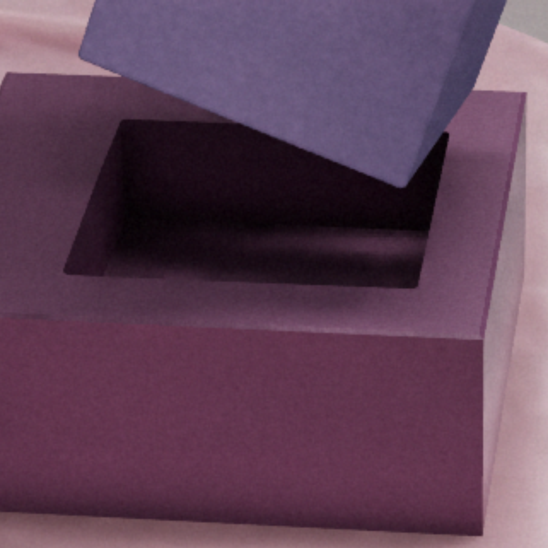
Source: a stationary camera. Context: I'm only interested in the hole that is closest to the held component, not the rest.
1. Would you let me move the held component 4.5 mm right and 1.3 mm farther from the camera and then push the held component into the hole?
Not yet. That move goes the wrong way. Swing the held component's upper end 19° left and 4° closer to the camera, pivoting on its leading end. Turn it 8° counterclockwise, as seen from its upper end. Move the held component 4.5 mm left and 1.3 mm farther from the camera. Then push it straight in.
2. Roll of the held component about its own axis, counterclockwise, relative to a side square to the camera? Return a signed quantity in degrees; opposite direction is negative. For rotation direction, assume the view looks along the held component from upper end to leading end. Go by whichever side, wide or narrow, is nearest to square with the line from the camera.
-8
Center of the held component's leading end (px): (280, 76)
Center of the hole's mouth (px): (262, 200)
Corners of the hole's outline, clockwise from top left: (119, 118), (450, 131), (417, 290), (61, 274)
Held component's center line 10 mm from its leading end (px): (296, 32)
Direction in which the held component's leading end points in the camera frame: [-0.32, 0.86, 0.41]
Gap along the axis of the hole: 29.3 mm
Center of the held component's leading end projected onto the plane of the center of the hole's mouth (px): (283, 203)
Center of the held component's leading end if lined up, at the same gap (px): (258, 73)
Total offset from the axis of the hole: 4.7 mm
